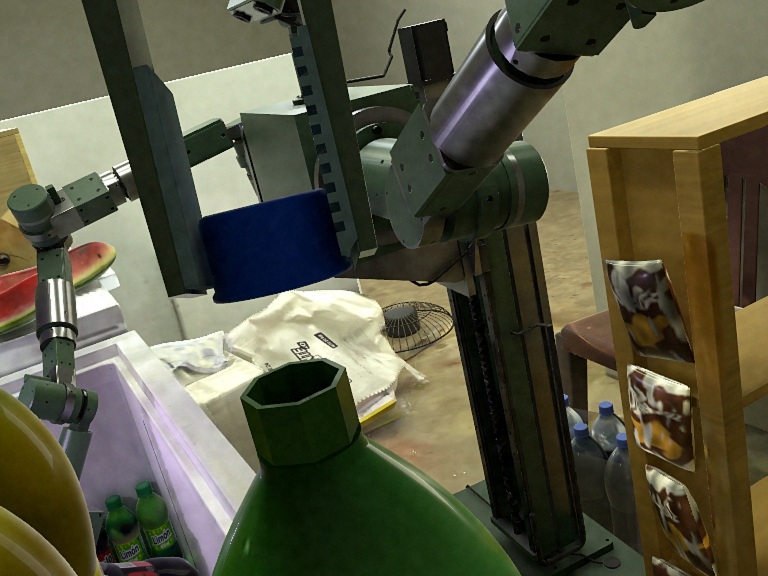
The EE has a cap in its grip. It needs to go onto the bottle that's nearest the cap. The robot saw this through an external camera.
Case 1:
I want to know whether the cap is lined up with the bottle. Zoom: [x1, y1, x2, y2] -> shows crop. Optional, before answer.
[130, 200, 410, 480]
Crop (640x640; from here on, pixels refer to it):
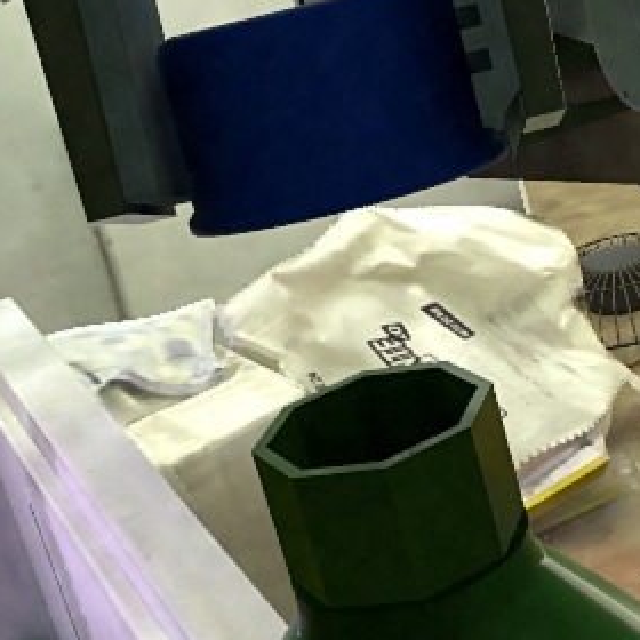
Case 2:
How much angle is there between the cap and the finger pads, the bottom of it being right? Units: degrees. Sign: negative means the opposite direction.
1
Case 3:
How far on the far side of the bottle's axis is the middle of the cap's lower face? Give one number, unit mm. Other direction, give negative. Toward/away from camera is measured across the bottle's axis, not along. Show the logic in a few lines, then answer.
Bottom at (351, 191), bottle at (372, 416)
Gap along the axis ≈ 24.3 mm
Pushed straight on, it lands at (412, 412)
Its miss has a component of 7.7 px closer to the camera
Scale that way ≈ 3.92 px/mm
Offset = 7.7 / 3.92 = 2.0 mm
=> -2.0
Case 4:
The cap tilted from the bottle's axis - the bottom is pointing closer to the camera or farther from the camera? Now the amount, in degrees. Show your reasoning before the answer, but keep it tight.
If it were straight, the cap would be seen about 74° from end-on
It's seen about 84° from end-on
Its tail end leans 84 - 74 = 10° farther from the camera, so its bottom points closer to the camera
=> 10° closer
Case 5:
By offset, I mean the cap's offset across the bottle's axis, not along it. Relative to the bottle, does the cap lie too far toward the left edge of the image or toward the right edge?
It lies too far toward the right edge.
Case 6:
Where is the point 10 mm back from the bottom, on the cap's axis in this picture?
(325, 91)
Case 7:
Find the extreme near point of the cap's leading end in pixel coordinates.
(359, 208)
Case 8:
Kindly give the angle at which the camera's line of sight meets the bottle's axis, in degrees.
67
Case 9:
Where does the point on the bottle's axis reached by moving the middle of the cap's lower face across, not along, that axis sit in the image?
(311, 196)
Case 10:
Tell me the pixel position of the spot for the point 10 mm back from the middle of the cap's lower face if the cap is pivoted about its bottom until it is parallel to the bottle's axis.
(325, 93)
